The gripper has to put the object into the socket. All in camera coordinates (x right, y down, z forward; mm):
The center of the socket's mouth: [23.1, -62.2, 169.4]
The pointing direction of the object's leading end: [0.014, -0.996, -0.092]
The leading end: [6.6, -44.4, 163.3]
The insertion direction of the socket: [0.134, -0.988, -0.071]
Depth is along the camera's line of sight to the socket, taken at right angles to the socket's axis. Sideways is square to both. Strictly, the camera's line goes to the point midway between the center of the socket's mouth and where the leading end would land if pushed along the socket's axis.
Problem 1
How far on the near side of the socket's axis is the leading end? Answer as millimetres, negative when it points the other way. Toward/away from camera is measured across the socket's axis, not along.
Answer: 8.1

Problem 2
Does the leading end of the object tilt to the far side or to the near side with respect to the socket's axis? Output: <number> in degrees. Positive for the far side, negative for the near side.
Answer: -1.5

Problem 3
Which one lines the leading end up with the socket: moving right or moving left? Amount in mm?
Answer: right, 13.7 mm

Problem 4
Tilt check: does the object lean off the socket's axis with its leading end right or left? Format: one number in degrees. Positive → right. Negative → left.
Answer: -6.8
